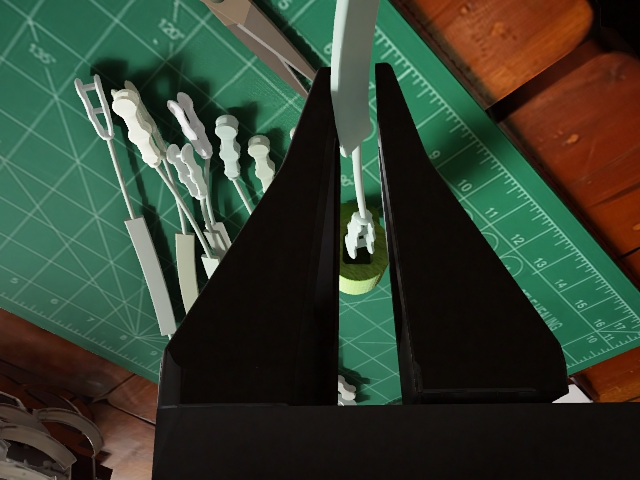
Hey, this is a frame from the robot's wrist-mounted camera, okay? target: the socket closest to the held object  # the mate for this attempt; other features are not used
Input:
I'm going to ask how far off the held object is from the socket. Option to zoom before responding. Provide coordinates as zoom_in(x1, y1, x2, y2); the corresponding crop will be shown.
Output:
zoom_in(300, 200, 400, 300)
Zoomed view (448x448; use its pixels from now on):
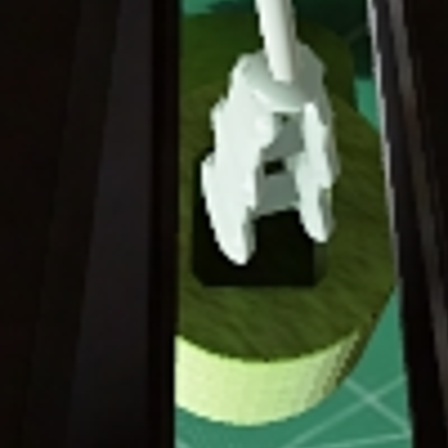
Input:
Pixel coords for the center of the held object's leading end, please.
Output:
(264, 213)
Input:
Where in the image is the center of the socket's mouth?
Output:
(260, 217)
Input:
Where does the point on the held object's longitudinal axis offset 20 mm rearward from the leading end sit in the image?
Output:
(286, 127)
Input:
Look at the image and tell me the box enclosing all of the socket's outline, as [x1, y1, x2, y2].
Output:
[189, 145, 330, 289]
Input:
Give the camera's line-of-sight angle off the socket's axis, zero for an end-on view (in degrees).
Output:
14
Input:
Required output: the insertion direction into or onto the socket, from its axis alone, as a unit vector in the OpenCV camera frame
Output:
[0.02, 0.24, 0.97]
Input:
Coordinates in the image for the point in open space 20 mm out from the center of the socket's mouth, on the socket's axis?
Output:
(271, 164)
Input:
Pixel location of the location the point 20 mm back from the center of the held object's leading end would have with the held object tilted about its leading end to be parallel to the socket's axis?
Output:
(276, 158)
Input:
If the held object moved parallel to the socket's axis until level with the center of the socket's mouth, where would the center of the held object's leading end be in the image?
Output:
(259, 237)
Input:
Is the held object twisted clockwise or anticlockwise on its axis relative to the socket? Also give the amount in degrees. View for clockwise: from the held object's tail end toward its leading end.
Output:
17° anticlockwise
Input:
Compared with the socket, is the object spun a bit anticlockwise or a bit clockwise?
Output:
anticlockwise
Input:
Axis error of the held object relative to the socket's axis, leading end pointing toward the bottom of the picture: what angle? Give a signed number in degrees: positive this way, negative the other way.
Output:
+8
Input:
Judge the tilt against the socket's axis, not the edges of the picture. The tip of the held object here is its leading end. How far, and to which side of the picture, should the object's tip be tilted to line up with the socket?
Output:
3° to the right
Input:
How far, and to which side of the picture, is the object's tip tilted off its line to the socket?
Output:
3° to the left
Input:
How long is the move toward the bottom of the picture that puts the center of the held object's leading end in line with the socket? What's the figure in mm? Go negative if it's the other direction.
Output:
-2.0
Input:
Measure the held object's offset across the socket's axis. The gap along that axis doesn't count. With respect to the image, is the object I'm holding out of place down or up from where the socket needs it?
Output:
down
